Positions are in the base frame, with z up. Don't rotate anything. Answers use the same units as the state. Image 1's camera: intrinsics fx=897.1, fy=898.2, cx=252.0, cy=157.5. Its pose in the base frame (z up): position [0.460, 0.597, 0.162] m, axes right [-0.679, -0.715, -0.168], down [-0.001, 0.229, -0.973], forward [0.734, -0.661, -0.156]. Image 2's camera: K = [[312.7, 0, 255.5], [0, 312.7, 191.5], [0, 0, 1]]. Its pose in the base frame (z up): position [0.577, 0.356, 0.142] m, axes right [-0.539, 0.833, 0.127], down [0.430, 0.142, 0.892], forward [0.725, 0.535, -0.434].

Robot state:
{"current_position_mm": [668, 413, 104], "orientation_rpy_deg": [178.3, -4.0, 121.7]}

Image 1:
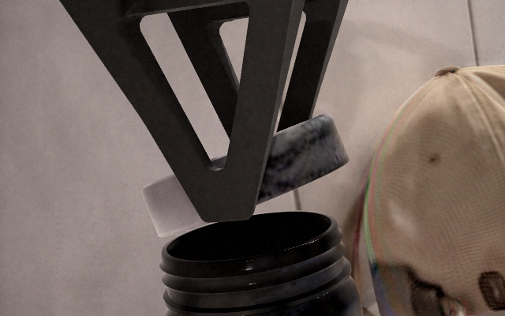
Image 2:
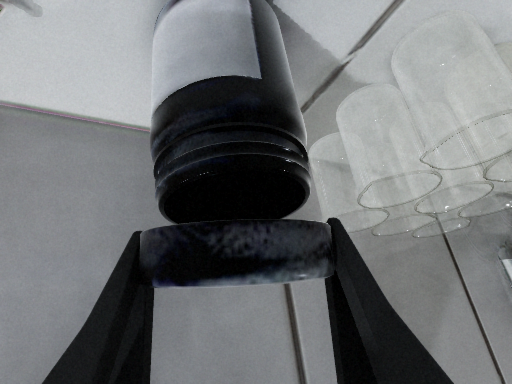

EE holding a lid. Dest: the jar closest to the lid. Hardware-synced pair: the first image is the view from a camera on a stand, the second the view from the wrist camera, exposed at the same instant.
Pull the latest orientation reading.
[178.3, -4.0, 121.7]
